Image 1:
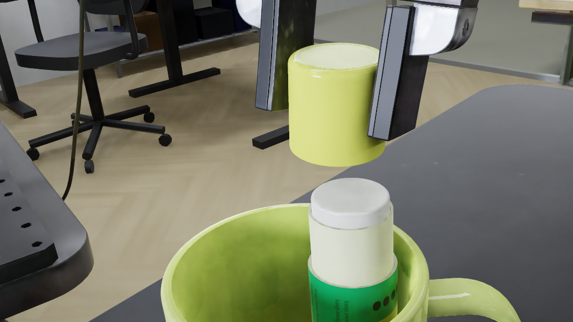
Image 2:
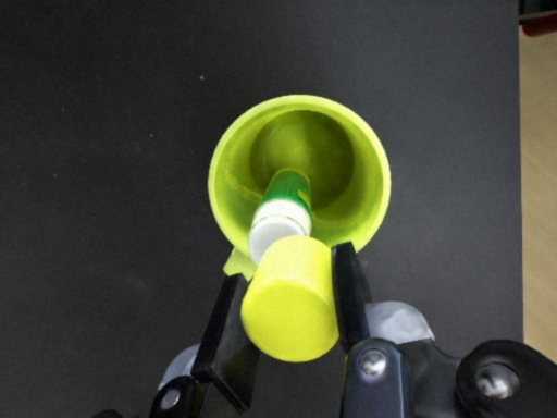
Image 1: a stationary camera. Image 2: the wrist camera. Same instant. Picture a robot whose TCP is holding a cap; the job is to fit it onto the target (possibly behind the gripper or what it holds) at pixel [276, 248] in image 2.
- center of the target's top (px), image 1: (349, 194)
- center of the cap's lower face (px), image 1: (336, 144)
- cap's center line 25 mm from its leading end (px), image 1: (338, 70)
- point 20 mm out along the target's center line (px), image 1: (348, 135)
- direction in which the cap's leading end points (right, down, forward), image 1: [0.03, 0.88, 0.47]
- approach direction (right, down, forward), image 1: [0.07, 0.91, 0.41]
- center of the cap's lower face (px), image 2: (299, 272)
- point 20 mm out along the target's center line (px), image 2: (271, 272)
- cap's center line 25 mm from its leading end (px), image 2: (291, 313)
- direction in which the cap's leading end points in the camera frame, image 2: [0.17, -0.31, 0.93]
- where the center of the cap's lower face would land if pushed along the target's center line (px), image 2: (300, 256)
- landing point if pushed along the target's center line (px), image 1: (338, 180)

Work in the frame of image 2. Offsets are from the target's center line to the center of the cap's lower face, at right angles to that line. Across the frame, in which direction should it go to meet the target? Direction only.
left

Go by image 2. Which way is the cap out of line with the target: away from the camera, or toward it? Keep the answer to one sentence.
It is out of line away from the camera.

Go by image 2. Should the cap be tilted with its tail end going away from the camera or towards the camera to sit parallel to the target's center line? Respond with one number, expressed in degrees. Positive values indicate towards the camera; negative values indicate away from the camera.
1

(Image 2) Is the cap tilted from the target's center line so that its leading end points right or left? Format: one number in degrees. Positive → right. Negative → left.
5

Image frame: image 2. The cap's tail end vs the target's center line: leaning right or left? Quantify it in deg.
left, 5°

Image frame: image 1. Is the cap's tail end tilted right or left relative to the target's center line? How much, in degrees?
right, 3°

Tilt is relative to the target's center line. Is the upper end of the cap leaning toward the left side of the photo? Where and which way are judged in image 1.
No
